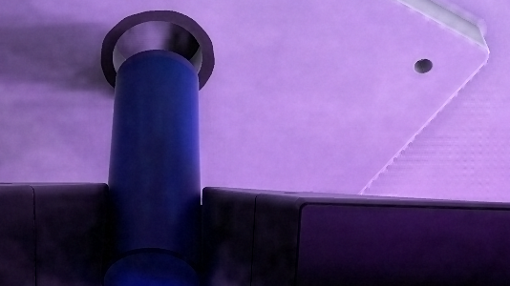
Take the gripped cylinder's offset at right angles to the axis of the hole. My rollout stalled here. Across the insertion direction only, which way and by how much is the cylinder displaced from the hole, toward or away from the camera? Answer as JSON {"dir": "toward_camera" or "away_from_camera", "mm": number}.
{"dir": "away_from_camera", "mm": 2.8}
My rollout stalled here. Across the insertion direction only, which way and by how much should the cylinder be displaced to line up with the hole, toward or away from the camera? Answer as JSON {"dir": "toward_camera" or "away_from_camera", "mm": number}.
{"dir": "toward_camera", "mm": 2.8}
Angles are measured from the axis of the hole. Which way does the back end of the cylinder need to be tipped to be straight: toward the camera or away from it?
The back end needs to be tipped toward the camera.
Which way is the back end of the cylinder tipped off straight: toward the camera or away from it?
The back end is tipped away from the camera.
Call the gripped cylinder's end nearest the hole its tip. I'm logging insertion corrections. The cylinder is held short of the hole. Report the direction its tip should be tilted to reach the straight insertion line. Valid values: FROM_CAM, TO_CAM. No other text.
FROM_CAM
